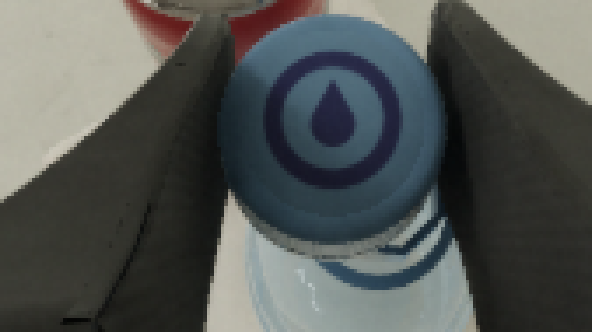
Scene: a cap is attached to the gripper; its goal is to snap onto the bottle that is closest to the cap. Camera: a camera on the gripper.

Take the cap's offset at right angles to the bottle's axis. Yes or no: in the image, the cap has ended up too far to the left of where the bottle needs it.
Yes
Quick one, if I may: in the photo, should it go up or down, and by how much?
Up, 1.5 mm
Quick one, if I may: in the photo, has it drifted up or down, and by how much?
Down, 1.5 mm
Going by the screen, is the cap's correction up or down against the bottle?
The correction is up on the screen.
